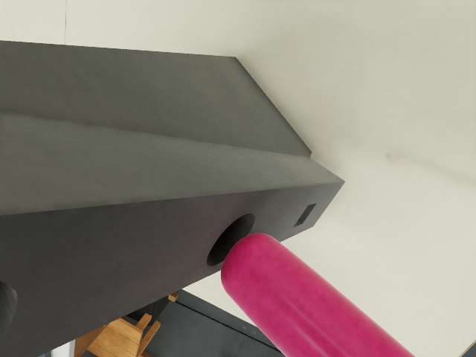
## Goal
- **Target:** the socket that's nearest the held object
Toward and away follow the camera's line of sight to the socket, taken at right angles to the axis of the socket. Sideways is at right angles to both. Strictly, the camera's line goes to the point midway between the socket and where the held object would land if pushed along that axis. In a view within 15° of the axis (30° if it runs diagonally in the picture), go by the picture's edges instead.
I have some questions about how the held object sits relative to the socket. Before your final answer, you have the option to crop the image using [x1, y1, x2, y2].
[150, 87, 420, 357]
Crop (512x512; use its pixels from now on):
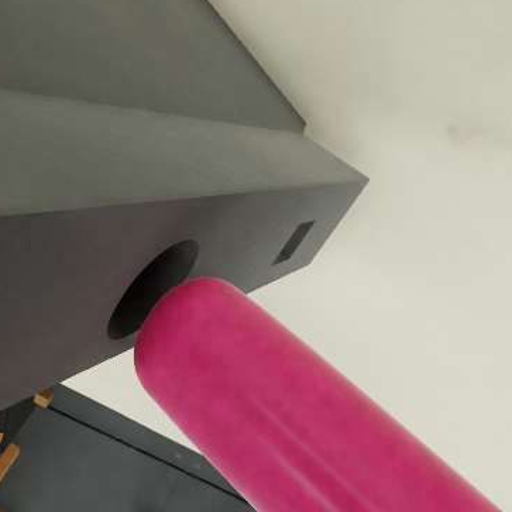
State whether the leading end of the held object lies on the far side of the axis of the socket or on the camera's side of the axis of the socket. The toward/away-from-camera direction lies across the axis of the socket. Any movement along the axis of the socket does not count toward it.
Camera's side
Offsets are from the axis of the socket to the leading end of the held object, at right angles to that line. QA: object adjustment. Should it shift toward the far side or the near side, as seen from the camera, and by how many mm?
Far side, 5.3 mm
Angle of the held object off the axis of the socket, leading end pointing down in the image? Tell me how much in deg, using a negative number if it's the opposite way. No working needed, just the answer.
1
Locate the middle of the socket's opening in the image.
[154, 290]
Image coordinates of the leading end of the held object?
[158, 307]
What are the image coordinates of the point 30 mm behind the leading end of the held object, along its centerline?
[308, 447]
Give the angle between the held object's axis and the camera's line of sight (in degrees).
74°
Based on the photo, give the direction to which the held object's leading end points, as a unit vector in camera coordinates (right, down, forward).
[-0.71, -0.56, 0.42]
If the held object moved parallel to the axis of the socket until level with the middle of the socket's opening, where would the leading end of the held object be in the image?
[140, 290]
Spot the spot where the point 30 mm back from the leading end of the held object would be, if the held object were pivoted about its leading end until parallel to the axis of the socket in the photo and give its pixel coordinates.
[306, 450]
